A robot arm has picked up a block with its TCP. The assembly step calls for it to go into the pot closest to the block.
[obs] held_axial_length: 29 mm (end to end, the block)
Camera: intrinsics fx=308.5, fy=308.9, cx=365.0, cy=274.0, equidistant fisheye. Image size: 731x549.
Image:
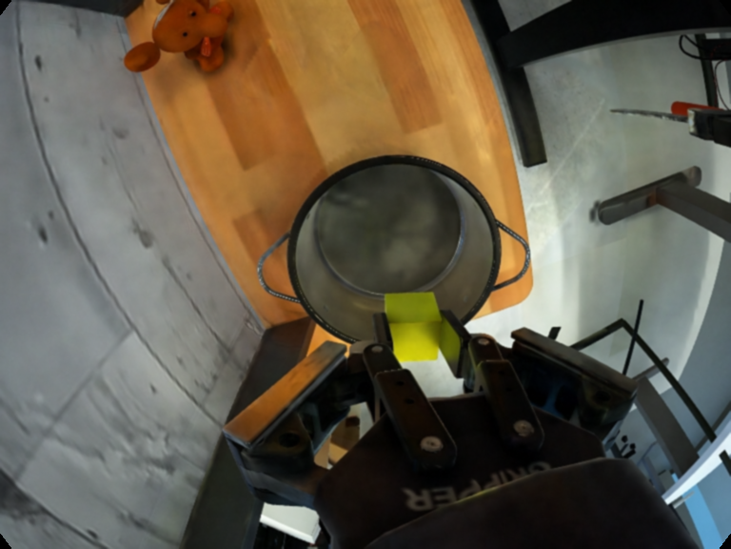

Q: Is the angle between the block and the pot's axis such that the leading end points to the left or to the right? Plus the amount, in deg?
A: right, 0.4 deg

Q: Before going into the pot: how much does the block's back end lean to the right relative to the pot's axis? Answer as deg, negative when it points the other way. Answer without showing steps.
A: -0.4

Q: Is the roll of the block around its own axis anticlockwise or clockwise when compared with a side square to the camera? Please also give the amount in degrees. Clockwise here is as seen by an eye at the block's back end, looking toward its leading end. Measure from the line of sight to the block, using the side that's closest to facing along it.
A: clockwise, 9.8 deg

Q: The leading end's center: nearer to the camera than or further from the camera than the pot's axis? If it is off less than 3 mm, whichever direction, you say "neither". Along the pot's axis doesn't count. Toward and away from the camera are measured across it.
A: further

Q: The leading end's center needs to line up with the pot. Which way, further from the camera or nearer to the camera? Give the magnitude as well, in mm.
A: nearer, 29.8 mm
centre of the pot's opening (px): [396, 268]
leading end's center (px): [408, 312]
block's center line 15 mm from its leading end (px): [411, 327]
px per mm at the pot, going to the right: 1.7
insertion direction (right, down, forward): [0.01, -0.47, 0.88]
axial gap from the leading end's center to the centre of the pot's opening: 2.9 mm
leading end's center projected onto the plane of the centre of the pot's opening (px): [408, 309]
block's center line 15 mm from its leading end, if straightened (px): [411, 326]
